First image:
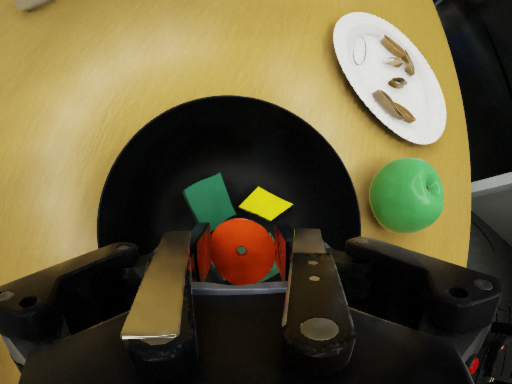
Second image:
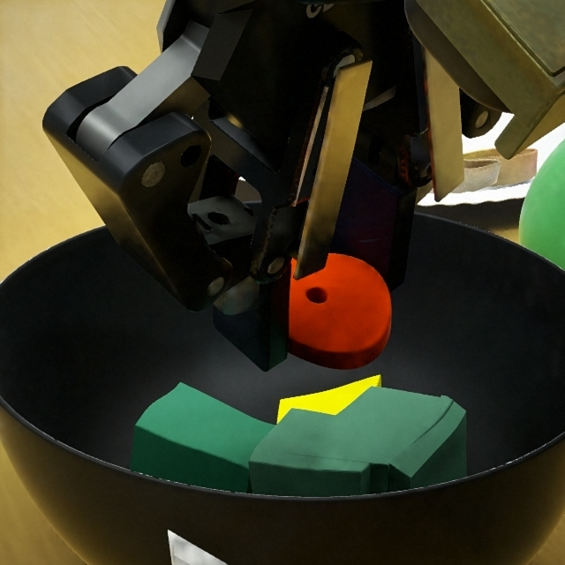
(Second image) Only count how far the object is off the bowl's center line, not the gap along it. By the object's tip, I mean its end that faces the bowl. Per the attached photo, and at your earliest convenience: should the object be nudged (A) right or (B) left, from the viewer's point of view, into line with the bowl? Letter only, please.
B

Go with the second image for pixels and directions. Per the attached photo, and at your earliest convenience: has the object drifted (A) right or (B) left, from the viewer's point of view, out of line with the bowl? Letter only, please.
A

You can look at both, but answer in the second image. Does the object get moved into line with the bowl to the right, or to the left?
left

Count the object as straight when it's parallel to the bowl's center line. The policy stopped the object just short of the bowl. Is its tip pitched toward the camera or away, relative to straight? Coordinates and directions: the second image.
Its tip is pitched away from the camera.

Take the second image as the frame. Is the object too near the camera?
Yes
